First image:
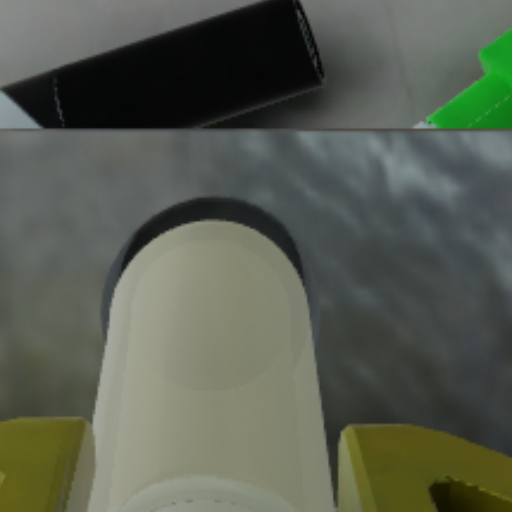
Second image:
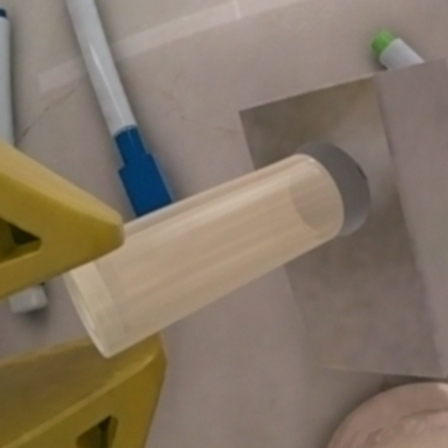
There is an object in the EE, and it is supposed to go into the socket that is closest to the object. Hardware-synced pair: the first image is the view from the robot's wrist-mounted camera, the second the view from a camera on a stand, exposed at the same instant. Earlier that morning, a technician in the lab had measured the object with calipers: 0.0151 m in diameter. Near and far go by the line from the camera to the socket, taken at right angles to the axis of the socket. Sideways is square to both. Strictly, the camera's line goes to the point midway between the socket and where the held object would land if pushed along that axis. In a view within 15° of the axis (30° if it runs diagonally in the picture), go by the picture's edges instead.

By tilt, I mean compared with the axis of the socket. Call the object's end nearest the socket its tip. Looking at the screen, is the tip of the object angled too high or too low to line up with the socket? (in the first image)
Too high
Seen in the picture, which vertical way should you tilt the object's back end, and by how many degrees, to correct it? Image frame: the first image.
Up, 16°
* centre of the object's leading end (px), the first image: [210, 315]
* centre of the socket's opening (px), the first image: [211, 308]
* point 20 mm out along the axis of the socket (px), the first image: [210, 337]
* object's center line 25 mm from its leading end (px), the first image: [207, 470]
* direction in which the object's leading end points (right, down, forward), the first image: [0.02, -0.15, 0.99]
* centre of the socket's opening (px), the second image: [325, 190]
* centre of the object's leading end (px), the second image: [312, 197]
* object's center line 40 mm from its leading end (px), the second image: [87, 304]
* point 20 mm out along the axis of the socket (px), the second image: [251, 235]
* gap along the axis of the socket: 4 mm
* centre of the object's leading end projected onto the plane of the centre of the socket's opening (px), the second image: [325, 190]
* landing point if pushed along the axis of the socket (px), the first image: [210, 310]
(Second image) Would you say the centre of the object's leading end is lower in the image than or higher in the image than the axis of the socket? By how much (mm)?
0 mm
